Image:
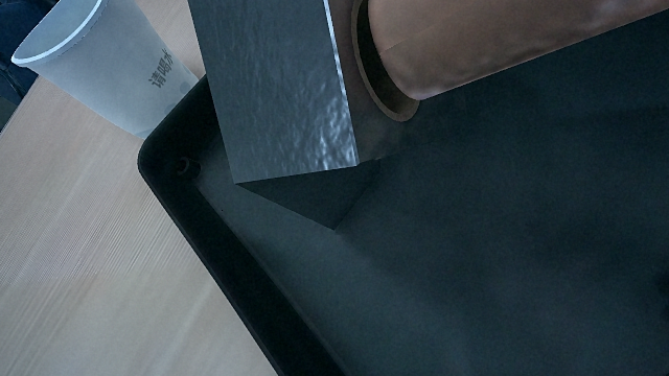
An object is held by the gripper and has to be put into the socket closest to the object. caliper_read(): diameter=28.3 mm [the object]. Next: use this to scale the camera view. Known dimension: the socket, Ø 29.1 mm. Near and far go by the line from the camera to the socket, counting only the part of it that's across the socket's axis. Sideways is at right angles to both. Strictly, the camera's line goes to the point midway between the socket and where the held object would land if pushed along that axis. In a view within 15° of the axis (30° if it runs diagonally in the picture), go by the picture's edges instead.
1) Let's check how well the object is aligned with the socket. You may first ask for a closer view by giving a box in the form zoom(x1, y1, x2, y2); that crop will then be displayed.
zoom(290, 0, 480, 190)
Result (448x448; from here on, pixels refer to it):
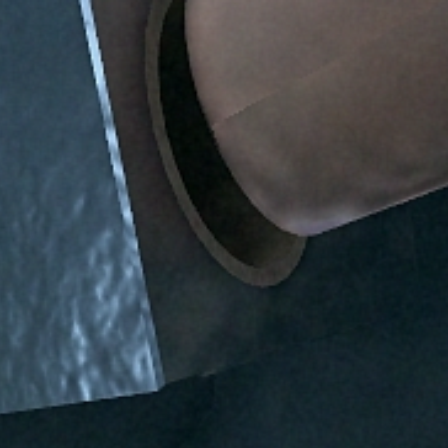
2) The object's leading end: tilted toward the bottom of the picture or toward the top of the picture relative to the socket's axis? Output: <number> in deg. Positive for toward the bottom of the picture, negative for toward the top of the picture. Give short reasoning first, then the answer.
Leading end at [263, 102]
10 mm back along its center line: [358, 52]
If it were straight, that would be at [359, 61]
The difference has a component of 9.5 px toward the top of the picture
At about 11.69 px/mm, that's 9.5 / 11.69 = 0.8 mm
Its tail end leans asin(0.8 / 10) = 5° that way, so its leading end points toward the bottom of the picture
So: 5
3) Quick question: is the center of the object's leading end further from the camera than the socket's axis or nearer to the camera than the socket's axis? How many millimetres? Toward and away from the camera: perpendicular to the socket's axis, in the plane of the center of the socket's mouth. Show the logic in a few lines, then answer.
Leading end at [263, 102], socket at [241, 130]
Gap along the axis ≈ 3.5 mm
Pushed straight in, it lands at [232, 115]
Its miss has a component of 4.1 px nearer to the camera
Scale that way ≈ 4.44 px/mm
Offset = 4.1 / 4.44 = 0.9 mm
So: 0.9 mm nearer
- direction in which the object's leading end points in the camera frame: [-0.73, 0.15, 0.66]
